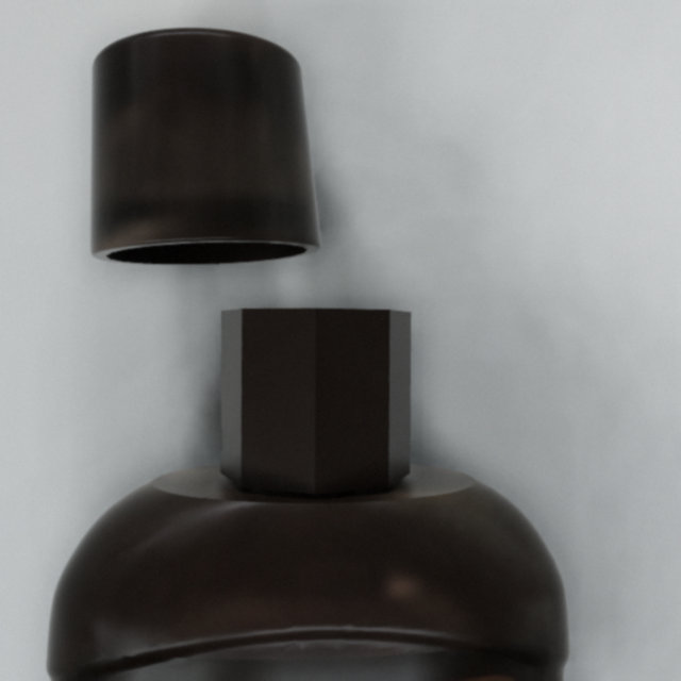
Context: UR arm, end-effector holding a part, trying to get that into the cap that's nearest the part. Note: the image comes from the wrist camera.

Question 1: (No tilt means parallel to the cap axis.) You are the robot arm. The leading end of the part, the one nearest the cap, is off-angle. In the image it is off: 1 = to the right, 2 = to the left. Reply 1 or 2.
1

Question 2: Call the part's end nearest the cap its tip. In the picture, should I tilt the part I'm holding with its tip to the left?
Yes

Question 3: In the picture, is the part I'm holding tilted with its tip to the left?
No

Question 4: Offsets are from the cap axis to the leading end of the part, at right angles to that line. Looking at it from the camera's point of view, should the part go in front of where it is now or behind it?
behind

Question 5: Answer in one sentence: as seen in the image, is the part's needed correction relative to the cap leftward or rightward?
Its needed correction is leftward.

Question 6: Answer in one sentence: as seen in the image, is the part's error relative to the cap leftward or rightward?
Its error is rightward.
